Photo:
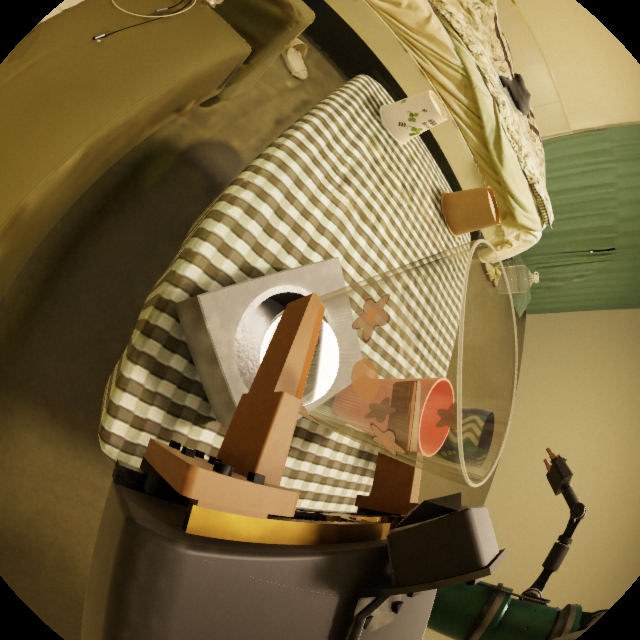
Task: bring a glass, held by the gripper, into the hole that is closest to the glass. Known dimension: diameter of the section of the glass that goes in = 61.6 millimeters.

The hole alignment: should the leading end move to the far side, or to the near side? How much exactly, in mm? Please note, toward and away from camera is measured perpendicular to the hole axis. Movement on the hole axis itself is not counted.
far side, 5 mm
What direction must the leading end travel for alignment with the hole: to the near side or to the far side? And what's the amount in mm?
far side, 5 mm
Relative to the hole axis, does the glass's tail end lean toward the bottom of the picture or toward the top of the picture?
up
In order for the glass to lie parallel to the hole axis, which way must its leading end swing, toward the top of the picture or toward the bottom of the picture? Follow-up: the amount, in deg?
up, 2.6°
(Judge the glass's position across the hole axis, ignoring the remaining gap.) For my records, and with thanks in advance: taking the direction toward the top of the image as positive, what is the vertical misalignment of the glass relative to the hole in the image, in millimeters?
-5 mm
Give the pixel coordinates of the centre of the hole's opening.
[291, 347]
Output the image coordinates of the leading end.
[301, 357]
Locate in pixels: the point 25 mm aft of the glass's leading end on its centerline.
[335, 359]
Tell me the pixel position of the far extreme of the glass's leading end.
[337, 361]
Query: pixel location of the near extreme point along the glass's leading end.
[256, 352]
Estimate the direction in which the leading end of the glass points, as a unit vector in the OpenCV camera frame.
[-0.66, 0.06, 0.75]
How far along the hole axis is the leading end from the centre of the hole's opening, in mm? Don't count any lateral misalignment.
17 mm
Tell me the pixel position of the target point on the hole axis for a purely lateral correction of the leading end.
[310, 349]
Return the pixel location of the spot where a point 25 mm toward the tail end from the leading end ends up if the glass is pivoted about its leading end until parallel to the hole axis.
[334, 362]
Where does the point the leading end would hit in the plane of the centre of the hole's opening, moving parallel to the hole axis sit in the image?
[283, 355]
